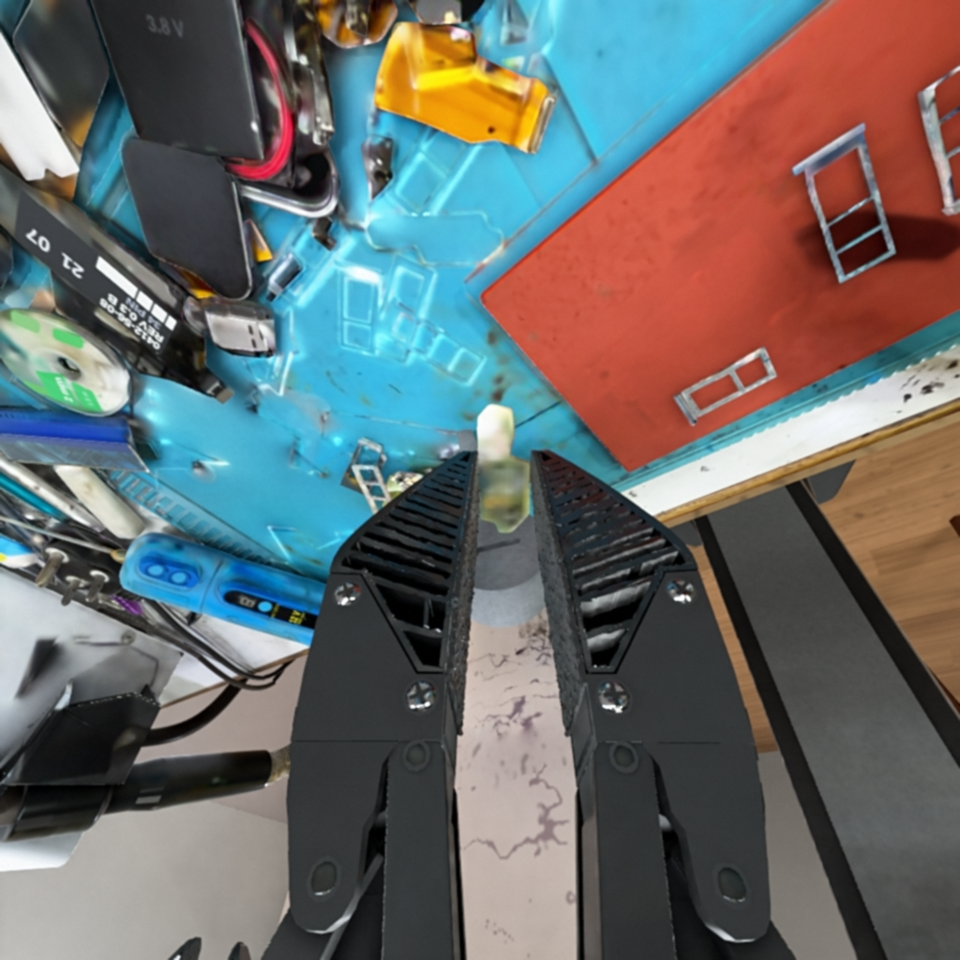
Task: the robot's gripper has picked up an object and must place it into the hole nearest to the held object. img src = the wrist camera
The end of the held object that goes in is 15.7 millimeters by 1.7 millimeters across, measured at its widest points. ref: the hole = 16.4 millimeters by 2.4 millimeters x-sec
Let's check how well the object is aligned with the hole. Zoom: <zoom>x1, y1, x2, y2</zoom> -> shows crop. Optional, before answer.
<zoom>360, 410, 610, 660</zoom>
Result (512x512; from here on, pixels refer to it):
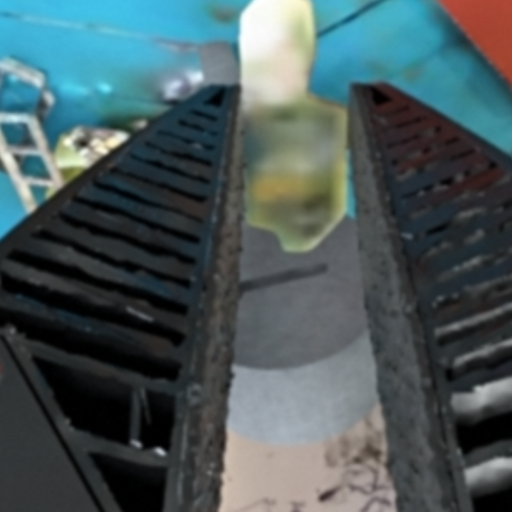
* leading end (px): [302, 250]
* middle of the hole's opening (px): [278, 278]
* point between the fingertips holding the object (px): [295, 101]
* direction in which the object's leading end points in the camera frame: [0.15, 0.80, 0.58]
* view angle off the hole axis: 40.5 deg
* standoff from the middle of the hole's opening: 6.0 mm
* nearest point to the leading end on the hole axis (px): [274, 253]
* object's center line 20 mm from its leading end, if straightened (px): [289, 156]
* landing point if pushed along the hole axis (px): [306, 275]

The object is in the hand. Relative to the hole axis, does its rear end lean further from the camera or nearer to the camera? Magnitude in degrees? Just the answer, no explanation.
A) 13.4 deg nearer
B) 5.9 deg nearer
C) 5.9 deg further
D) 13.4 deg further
C

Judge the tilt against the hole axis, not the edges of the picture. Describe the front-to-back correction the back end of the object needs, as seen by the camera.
Leaning toward the camera

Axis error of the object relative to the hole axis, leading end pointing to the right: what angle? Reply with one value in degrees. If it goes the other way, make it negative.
+0.5

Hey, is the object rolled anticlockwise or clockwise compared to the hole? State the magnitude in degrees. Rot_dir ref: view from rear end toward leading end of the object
7.8 deg clockwise

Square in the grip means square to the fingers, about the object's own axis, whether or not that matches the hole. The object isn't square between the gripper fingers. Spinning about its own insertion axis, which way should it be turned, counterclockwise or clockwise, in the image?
clockwise
